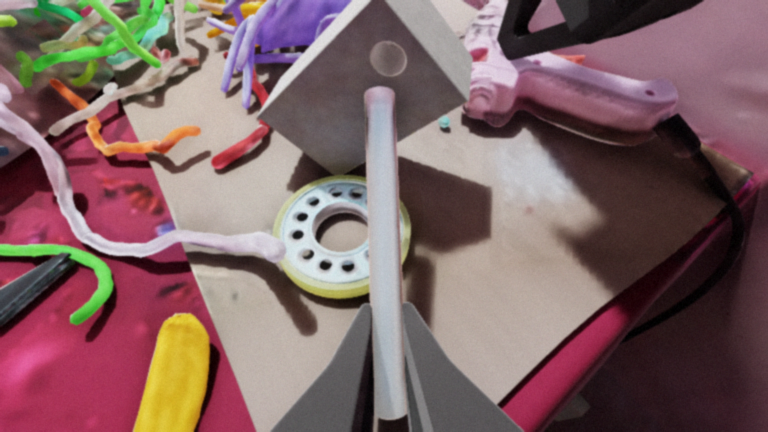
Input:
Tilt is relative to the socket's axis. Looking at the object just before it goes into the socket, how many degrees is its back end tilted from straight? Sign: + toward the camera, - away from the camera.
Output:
-22°
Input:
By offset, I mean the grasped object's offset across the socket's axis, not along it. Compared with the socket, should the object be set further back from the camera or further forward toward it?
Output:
Further forward
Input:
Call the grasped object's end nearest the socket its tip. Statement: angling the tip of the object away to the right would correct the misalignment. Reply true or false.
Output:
true
